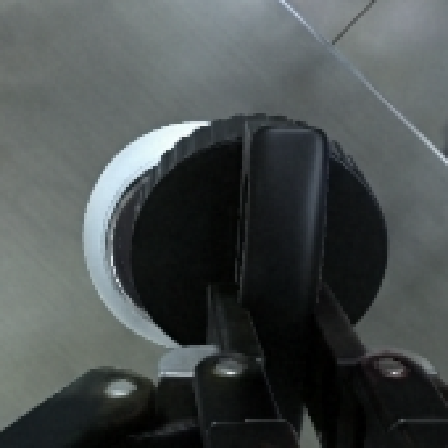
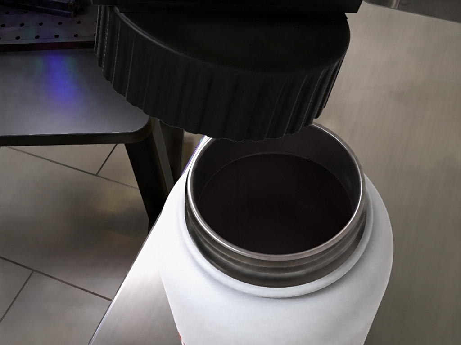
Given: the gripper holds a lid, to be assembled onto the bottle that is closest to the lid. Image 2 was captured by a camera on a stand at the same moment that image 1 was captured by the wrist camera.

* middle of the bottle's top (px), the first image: [191, 249]
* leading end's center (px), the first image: [252, 228]
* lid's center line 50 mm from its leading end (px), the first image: [270, 318]
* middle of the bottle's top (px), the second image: [275, 179]
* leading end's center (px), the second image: [215, 63]
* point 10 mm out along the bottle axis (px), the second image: [276, 161]
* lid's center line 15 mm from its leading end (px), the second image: [226, 17]
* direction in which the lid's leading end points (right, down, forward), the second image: [-0.23, 0.70, 0.67]
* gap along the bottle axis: 39.9 mm
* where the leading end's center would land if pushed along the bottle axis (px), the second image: [222, 148]
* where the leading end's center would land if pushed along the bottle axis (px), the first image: [249, 217]
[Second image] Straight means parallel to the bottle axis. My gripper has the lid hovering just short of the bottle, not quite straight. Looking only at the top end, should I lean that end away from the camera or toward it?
Toward the camera.
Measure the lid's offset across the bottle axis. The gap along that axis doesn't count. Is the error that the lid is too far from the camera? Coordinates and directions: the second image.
Yes
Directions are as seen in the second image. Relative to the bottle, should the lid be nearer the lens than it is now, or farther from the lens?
Nearer
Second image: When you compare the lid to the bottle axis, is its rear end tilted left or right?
right
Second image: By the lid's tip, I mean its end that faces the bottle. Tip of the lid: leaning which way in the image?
Left
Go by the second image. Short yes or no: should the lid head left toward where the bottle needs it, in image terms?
No
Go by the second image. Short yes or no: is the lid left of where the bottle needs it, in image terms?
Yes
